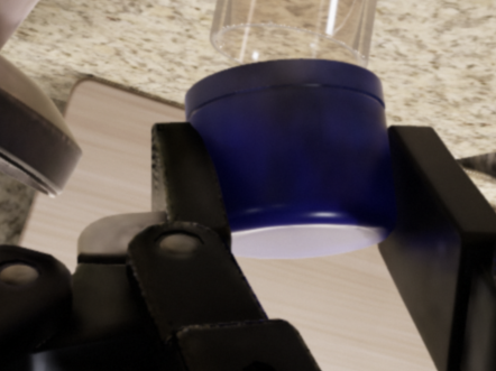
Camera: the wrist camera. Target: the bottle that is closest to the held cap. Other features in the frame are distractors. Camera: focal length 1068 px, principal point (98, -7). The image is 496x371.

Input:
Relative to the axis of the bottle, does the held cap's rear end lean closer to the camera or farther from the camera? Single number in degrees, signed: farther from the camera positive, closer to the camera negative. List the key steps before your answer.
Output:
If it were straight, the held cap would be seen about 73° from end-on
It's seen about 71° from end-on
Its rear end leans 73 - 71 = 2° closer to the camera, so its leading end points farther from the camera
=> -2

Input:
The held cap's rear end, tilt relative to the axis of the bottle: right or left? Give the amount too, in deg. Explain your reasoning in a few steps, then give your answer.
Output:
Leading end at (282, 93)
20 mm back along its center line: (294, 219)
If it were straight, that would be at (260, 218)
The difference has a component of 33.6 px right
At about 6.81 px/mm, that's 33.6 / 6.81 = 4.9 mm
Its rear end leans asin(4.9 / 20) = 14° that way, so its leading end points left
=> 14° right
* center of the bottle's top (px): (287, 52)
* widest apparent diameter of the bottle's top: 161 px
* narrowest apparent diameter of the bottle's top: 52 px
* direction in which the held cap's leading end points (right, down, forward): [-0.02, -0.91, 0.42]
